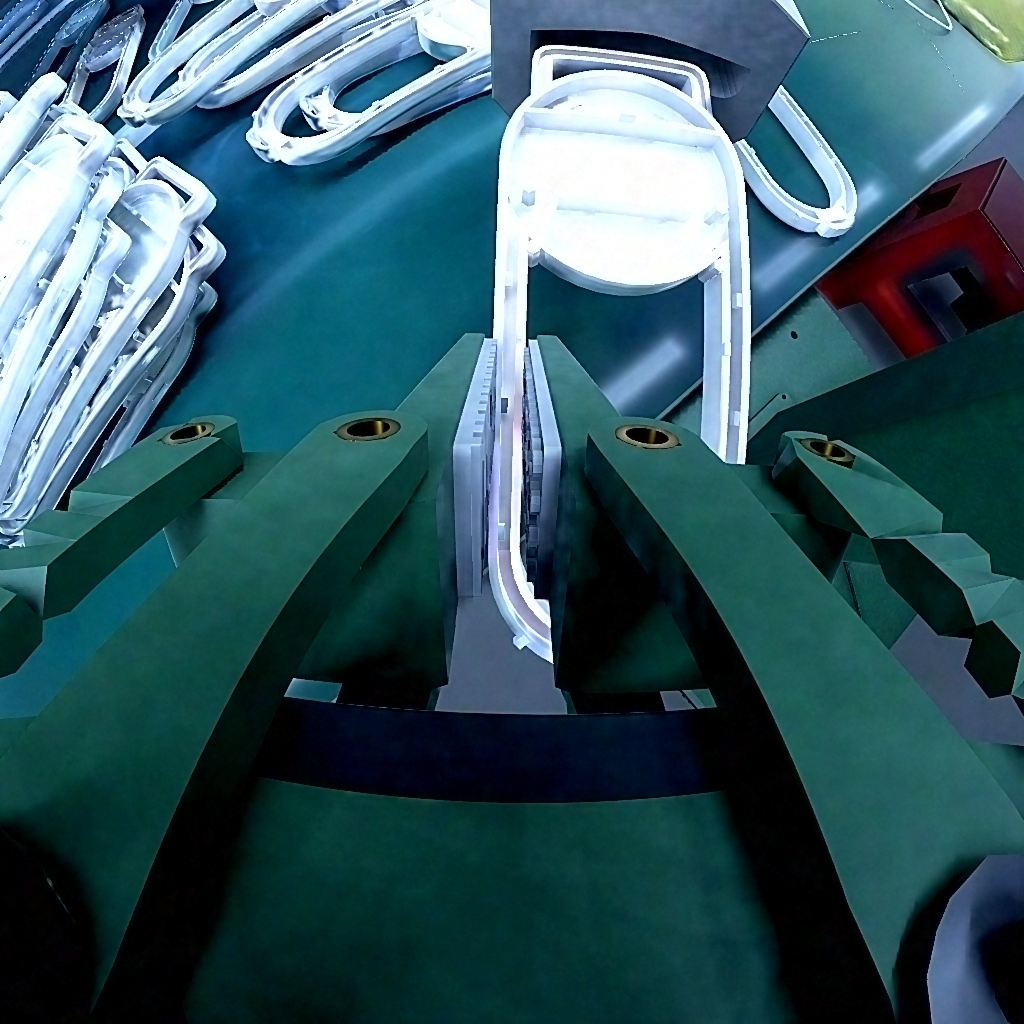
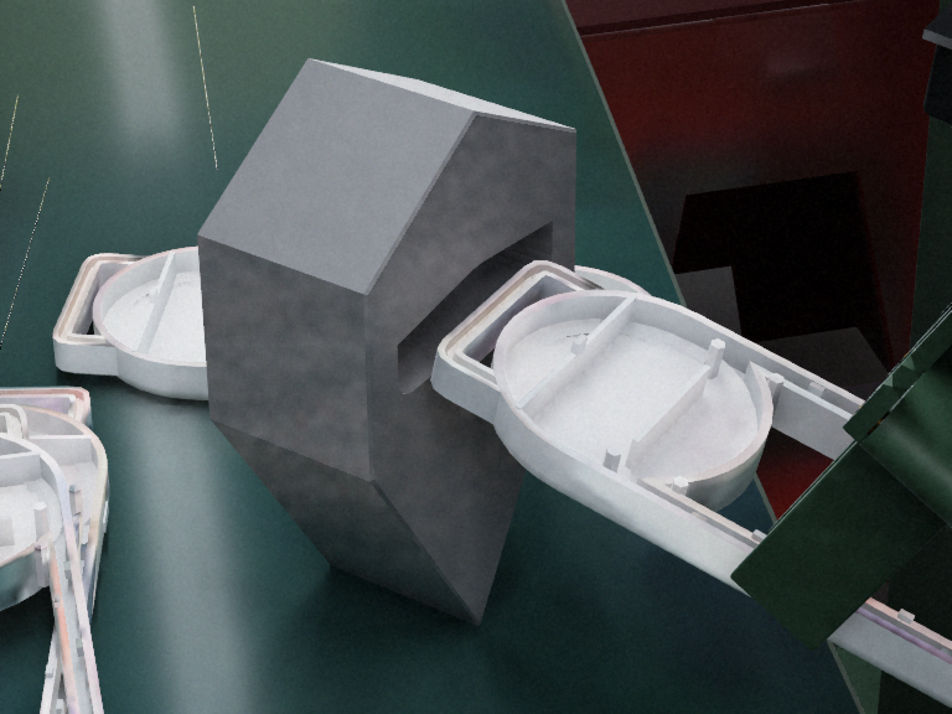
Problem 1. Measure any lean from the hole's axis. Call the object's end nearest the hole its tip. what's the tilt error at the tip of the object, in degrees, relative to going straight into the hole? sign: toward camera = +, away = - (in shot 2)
+9.3°

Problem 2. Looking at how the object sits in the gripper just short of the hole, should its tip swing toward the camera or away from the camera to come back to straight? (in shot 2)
Its tip should swing 9.3° away from the camera.

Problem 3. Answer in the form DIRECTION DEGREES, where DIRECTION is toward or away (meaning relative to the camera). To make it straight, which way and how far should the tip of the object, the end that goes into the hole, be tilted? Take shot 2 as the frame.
away 9.3

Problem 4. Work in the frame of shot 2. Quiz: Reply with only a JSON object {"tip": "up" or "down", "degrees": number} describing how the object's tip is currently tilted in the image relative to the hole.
{"tip": "up", "degrees": 8.3}

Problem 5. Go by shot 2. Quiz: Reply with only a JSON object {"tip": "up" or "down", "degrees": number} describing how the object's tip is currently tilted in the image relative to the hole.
{"tip": "up", "degrees": 8.3}

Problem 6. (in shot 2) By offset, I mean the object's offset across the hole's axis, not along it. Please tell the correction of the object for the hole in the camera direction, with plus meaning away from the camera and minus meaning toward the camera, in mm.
+6.4 mm

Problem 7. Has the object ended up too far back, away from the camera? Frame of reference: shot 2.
No

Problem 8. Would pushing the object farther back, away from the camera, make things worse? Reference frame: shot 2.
No

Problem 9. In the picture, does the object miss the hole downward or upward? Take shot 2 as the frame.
It misses downward in the picture.

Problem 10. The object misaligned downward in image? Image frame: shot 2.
Yes
